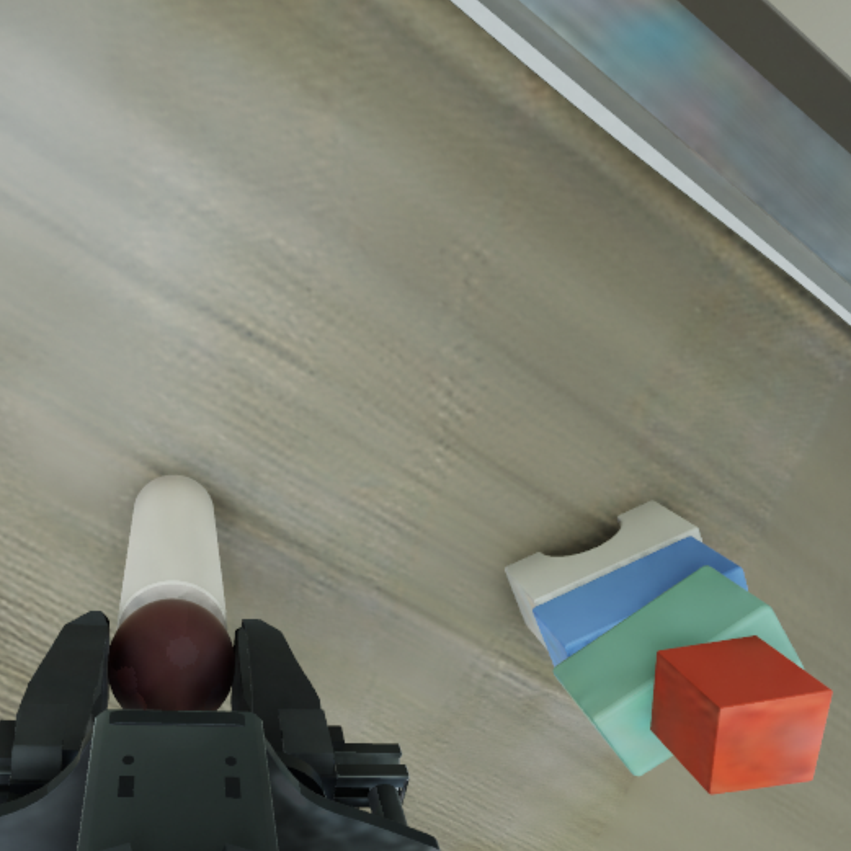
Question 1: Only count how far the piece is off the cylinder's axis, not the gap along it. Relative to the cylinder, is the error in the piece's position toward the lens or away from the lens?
Away from the lens
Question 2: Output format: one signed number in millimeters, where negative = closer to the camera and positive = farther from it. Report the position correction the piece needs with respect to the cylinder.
-3.3
